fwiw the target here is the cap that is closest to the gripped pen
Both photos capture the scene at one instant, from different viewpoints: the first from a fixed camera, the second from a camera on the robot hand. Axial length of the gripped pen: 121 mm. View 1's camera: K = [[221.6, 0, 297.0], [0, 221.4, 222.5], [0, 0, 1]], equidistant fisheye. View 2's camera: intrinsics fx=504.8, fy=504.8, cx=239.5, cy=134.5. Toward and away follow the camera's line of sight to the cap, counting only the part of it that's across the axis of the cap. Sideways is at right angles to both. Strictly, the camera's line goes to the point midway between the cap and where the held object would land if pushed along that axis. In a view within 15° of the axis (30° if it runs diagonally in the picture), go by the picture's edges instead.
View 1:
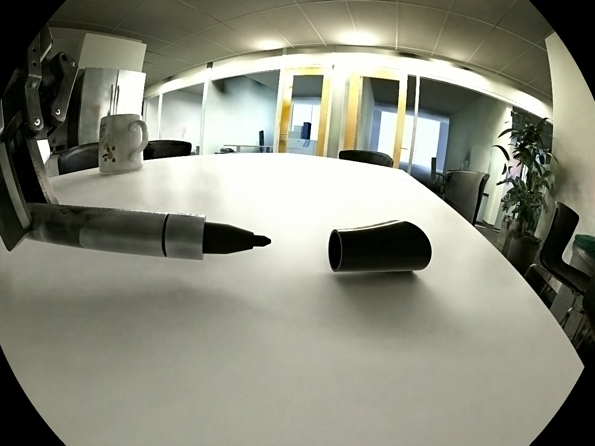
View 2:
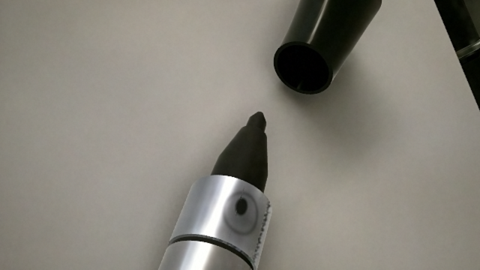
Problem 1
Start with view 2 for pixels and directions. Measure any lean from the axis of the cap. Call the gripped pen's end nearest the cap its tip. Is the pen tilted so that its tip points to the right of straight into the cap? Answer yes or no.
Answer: no
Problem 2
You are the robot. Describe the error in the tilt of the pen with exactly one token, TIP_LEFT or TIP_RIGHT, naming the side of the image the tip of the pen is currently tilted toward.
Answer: TIP_LEFT
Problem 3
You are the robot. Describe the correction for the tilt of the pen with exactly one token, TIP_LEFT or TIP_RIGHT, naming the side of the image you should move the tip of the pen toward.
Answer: TIP_RIGHT
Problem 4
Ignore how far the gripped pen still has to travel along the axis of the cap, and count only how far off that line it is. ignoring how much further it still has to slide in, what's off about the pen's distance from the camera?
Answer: it's too close
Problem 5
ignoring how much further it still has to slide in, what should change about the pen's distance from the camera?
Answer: make it farther
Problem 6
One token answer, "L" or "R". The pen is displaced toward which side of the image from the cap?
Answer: L
